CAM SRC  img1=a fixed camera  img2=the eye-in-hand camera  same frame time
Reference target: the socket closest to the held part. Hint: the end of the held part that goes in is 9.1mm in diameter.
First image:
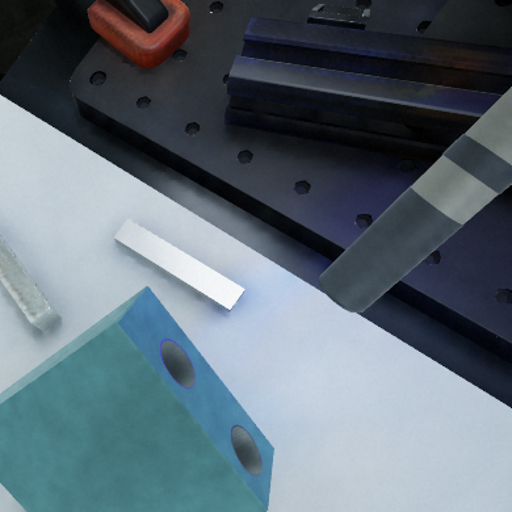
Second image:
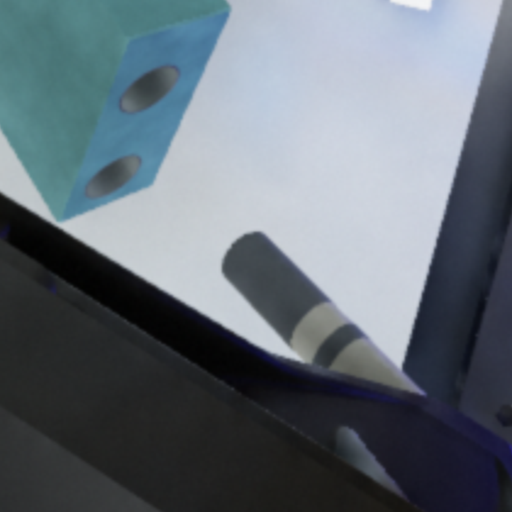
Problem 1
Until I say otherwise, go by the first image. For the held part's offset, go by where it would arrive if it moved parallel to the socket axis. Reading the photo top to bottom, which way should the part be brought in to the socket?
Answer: Toward the top
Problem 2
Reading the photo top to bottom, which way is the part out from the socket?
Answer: Toward the bottom
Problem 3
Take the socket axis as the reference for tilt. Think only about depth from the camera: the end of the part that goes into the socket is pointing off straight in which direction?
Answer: Away from the camera
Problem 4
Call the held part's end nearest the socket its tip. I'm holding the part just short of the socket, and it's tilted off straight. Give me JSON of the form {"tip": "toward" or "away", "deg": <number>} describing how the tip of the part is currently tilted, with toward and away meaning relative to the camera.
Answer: {"tip": "away", "deg": 8}
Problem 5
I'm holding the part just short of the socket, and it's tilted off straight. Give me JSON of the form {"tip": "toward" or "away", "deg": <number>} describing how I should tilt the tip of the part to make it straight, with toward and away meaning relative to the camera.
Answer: {"tip": "toward", "deg": 8}
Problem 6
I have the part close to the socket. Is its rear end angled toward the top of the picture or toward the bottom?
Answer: Top
